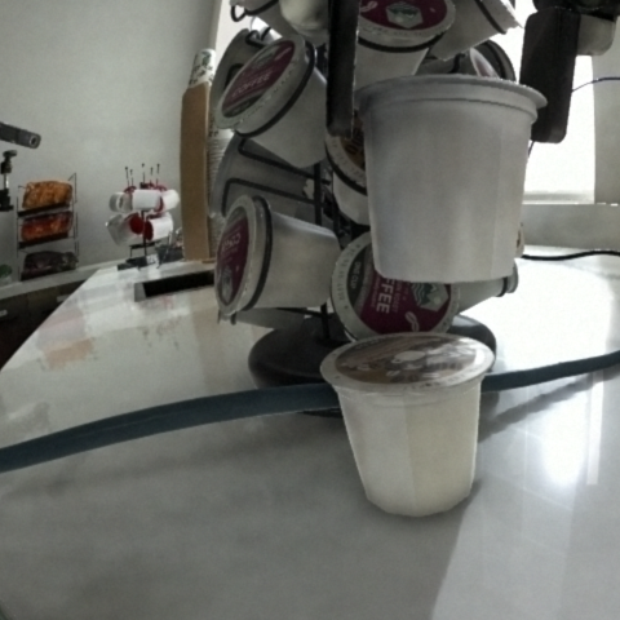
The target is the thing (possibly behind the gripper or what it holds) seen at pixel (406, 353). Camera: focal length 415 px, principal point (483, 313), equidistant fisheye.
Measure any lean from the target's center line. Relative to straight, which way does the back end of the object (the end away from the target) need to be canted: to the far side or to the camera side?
Far side
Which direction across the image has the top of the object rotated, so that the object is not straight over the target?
Right
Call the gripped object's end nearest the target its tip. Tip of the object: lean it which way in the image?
Right
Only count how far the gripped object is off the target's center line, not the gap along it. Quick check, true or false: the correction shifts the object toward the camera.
False
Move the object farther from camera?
Yes
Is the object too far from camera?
No
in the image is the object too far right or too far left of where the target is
too far right
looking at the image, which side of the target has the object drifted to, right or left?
right
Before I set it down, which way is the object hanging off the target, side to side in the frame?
Right
